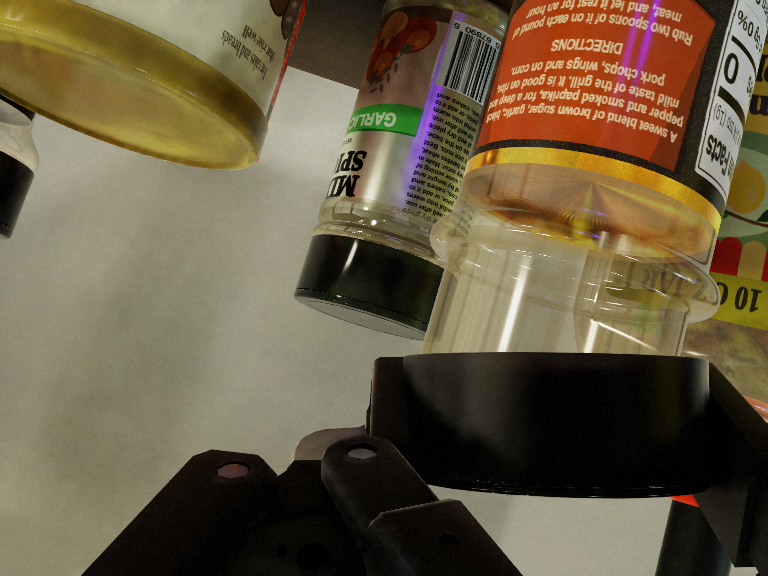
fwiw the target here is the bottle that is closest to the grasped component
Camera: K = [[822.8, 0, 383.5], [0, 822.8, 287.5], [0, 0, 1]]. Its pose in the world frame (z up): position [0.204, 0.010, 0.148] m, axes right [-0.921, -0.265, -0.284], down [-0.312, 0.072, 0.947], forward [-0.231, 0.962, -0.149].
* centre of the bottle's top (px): [564, 287]
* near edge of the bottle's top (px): [572, 254]
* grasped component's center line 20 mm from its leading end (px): [551, 466]
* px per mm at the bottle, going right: 5.3
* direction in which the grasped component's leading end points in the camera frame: [0.02, -0.99, 0.12]
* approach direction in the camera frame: [0.28, -0.95, 0.15]
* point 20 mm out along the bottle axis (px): [537, 388]
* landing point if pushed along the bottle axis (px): [569, 288]
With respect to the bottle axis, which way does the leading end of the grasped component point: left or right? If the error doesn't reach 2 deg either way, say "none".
left
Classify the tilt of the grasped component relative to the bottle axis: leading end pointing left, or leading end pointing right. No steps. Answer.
left
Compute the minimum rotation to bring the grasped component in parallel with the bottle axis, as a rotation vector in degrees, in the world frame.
[-2, 15, 0]
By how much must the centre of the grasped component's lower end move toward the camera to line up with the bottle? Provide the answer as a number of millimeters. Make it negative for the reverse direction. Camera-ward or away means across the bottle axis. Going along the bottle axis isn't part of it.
-0.5
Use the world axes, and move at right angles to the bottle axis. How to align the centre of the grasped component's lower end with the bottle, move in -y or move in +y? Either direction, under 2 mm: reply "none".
none
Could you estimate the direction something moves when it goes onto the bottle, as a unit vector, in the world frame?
[0.00, 0.00, -1.00]
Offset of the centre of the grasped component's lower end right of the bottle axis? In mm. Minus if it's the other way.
0.9
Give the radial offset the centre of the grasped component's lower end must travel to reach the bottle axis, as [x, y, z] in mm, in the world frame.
[0.6, 0.9, 0.0]
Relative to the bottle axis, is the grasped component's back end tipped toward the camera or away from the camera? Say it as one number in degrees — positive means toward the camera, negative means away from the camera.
-5
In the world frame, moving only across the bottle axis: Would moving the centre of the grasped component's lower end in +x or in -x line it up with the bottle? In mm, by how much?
+x, 0.6 mm
